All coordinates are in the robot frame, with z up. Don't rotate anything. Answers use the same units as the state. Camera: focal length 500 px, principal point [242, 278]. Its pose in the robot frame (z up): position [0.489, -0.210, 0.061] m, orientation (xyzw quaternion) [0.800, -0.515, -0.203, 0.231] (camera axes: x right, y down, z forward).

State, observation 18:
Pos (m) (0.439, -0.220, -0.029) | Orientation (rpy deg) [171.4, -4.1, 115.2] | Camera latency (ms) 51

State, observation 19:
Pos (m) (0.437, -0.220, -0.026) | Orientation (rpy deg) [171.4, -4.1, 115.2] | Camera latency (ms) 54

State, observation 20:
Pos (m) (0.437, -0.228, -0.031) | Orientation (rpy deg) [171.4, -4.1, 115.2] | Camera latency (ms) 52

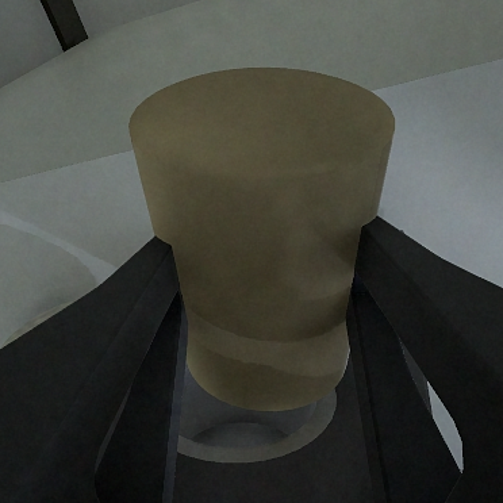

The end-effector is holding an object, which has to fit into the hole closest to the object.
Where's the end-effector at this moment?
(0.437, -0.228, -0.031)
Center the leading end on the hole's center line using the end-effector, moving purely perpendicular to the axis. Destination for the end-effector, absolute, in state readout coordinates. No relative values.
(0.433, -0.220, -0.026)
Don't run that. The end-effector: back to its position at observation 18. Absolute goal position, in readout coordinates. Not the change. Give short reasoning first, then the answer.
Now at (0.437, -0.228, -0.031)
Move by (0.002, 0.008, 0.002)
x: 0.437 + 0.002 = 0.439
y: -0.228 + 0.008 = -0.220
z: -0.031 + 0.002 = -0.029
Answer: (0.439, -0.220, -0.029)
